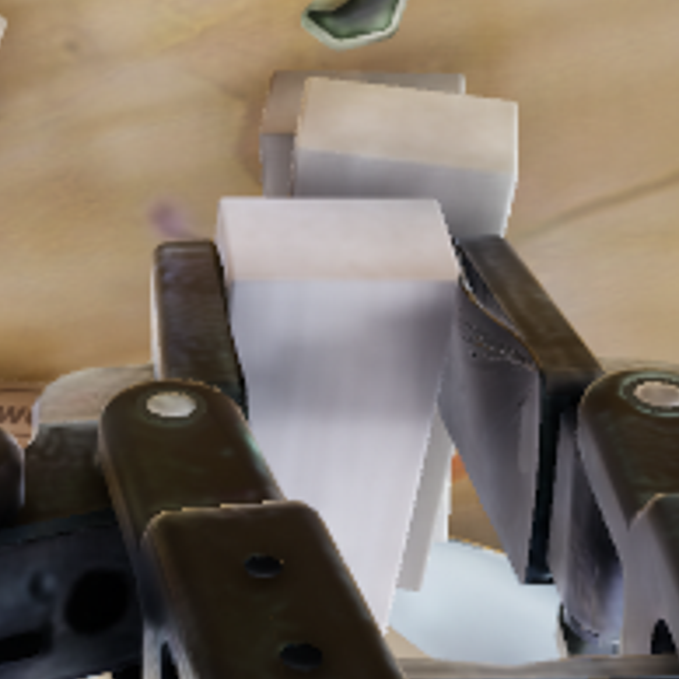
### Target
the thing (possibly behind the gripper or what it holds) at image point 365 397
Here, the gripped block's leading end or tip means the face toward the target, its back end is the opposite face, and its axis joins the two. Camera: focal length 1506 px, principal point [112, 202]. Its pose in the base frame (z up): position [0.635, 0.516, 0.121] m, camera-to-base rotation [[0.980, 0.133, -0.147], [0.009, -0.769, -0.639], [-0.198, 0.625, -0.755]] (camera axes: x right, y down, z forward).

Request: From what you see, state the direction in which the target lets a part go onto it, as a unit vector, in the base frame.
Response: [0.00, 0.00, -1.00]
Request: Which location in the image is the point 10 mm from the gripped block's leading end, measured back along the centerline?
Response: [304, 494]
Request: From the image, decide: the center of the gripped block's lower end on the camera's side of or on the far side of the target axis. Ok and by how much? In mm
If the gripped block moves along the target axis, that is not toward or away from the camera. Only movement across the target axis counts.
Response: 3.6 mm to the far side
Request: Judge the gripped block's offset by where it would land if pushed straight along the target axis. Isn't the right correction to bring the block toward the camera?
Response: Yes
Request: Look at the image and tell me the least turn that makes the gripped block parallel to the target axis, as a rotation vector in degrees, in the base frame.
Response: [2, -13, 0]
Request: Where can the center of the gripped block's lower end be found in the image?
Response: [294, 433]
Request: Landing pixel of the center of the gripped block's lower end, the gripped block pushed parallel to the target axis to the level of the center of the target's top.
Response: [297, 408]
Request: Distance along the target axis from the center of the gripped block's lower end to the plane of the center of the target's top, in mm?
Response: 4.4 mm
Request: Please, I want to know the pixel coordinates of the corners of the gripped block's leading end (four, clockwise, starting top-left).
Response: [218, 195], [438, 195], [353, 619], [180, 620]
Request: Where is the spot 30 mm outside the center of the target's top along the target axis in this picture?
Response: [345, 593]
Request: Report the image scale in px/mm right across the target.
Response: 8.1
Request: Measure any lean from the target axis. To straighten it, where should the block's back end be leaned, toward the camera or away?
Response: It should be leaned away from the camera.
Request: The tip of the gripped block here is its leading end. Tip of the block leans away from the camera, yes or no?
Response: Yes
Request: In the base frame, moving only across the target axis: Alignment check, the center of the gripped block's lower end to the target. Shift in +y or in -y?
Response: +y
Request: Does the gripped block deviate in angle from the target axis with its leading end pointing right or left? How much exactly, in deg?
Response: 13.1° left
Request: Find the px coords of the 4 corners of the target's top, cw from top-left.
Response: [290, 143], [522, 173], [423, 597], [246, 566]
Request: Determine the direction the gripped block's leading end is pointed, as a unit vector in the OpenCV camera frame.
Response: [-0.03, -0.61, 0.79]
